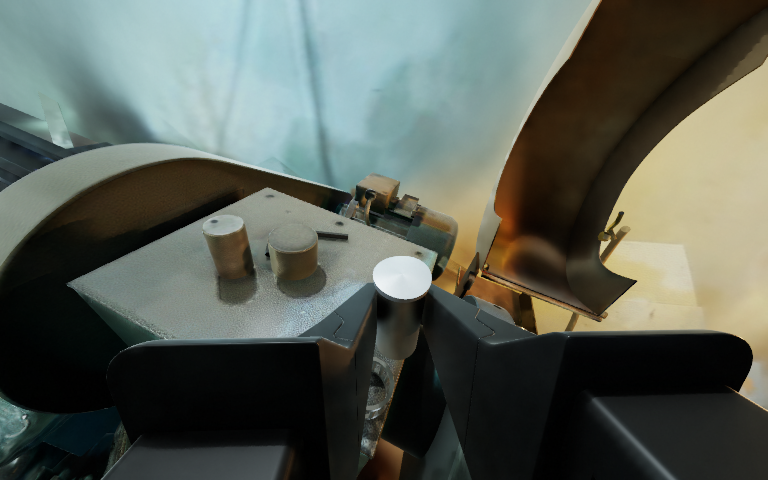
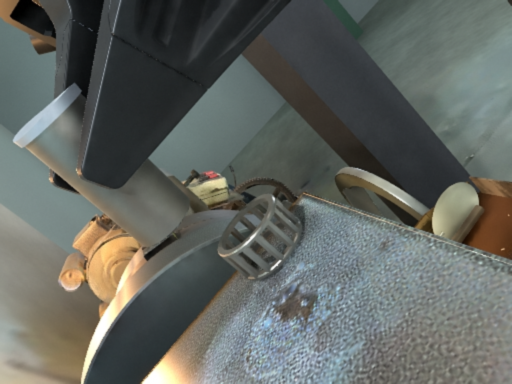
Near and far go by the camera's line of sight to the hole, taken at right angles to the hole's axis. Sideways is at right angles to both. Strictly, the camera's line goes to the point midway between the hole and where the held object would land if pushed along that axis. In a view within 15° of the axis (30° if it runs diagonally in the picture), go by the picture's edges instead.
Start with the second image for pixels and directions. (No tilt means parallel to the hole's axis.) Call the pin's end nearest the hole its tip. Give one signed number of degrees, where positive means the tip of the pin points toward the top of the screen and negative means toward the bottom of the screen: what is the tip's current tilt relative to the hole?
-3
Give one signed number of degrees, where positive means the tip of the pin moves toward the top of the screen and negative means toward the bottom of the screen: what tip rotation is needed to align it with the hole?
3
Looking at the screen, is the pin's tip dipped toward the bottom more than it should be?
Yes
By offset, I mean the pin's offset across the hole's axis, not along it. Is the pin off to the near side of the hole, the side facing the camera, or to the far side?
far
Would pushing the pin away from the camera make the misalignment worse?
Yes
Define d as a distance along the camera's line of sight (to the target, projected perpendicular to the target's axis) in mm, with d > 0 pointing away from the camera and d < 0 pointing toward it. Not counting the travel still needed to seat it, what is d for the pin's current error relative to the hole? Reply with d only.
5.0
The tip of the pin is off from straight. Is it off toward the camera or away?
away
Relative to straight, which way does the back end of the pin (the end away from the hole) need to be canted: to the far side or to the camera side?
Far side
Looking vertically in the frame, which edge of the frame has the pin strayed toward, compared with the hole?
The bottom edge
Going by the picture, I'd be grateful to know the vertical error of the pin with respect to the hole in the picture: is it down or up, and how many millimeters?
Down, 15.0 mm
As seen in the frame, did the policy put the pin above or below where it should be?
Below
